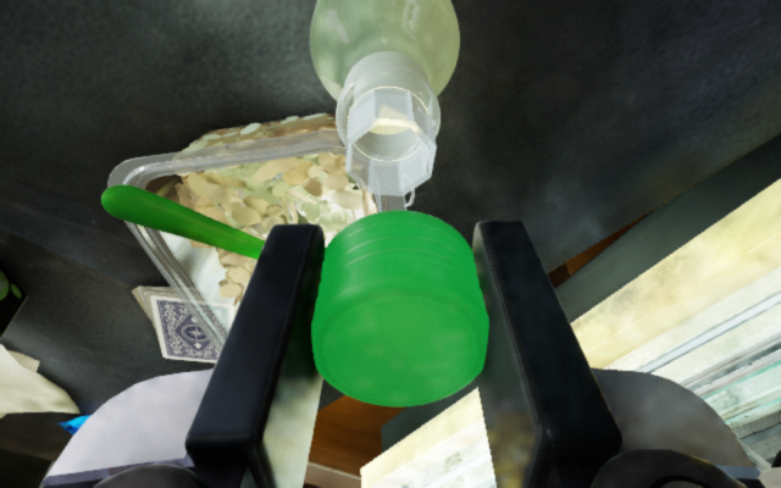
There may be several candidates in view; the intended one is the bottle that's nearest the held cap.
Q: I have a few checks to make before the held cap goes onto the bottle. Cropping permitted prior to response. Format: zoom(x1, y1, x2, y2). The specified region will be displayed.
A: zoom(80, 48, 520, 488)
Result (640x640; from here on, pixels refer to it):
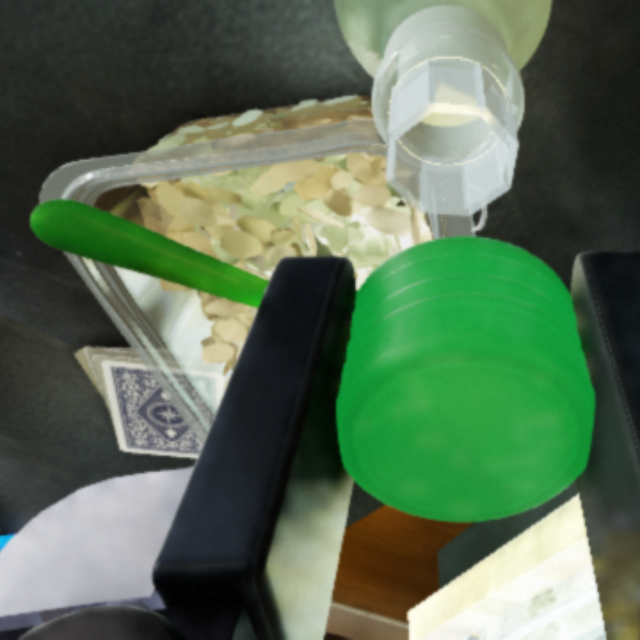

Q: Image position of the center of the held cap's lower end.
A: (461, 325)

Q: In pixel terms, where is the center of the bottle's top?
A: (450, 163)

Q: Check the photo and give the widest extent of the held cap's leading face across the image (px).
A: 221 px

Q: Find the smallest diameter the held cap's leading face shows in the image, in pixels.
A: 174 px

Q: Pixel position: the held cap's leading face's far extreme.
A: (465, 404)

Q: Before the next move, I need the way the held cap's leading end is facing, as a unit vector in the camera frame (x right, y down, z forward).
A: [-0.01, -0.57, 0.82]

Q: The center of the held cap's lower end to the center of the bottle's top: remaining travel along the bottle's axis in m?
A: 0.031 m

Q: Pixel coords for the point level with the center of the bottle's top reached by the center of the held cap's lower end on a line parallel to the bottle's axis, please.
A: (454, 172)

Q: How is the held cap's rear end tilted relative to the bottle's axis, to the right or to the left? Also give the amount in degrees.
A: 0°

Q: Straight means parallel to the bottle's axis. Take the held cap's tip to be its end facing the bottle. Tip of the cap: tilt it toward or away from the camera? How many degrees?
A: Toward, 9°

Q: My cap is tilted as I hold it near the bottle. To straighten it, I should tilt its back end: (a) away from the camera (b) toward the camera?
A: a

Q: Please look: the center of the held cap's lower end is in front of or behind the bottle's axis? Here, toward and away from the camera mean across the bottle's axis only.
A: Behind
